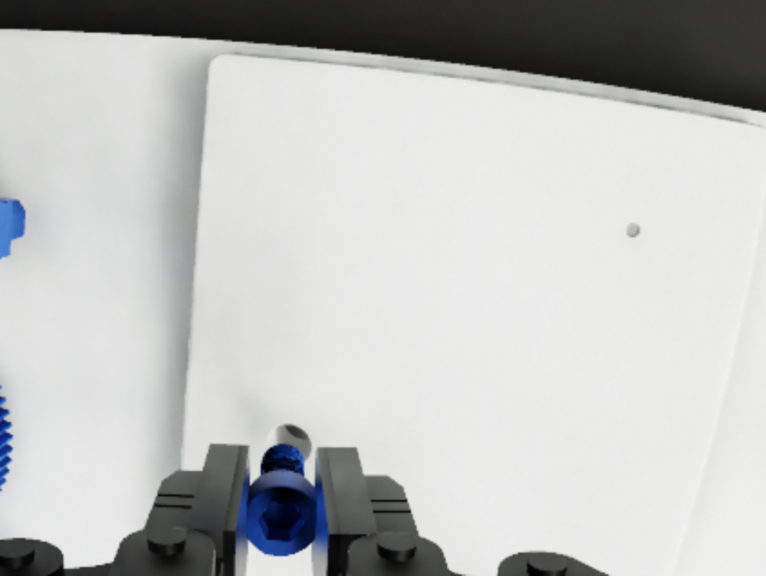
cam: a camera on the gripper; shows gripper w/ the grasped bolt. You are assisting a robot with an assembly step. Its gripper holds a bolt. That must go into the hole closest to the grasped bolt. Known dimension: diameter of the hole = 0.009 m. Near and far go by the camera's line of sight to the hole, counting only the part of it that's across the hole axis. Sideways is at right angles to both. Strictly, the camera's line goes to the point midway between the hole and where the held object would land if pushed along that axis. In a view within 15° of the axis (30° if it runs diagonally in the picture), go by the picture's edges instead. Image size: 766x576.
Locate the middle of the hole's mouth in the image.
[288, 445]
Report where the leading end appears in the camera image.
[282, 463]
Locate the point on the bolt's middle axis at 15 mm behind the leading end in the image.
[281, 492]
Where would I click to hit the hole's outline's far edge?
[278, 462]
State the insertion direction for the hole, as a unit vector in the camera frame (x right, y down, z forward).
[0.30, -0.25, 0.92]
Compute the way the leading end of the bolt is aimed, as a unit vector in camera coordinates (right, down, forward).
[0.08, -0.18, 0.98]
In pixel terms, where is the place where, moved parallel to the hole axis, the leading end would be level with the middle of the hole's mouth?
[292, 445]
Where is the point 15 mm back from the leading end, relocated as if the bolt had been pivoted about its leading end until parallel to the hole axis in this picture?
[262, 497]
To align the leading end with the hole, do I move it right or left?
left
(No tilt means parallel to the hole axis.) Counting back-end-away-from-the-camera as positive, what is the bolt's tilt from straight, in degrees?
-10 degrees
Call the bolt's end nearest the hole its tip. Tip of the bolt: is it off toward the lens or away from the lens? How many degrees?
Away from the lens, 10°
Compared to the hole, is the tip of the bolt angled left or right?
Left.
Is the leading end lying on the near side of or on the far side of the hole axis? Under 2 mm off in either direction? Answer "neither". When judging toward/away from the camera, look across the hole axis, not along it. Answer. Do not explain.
neither
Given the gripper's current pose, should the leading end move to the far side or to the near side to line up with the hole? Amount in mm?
0.3 mm to the far side
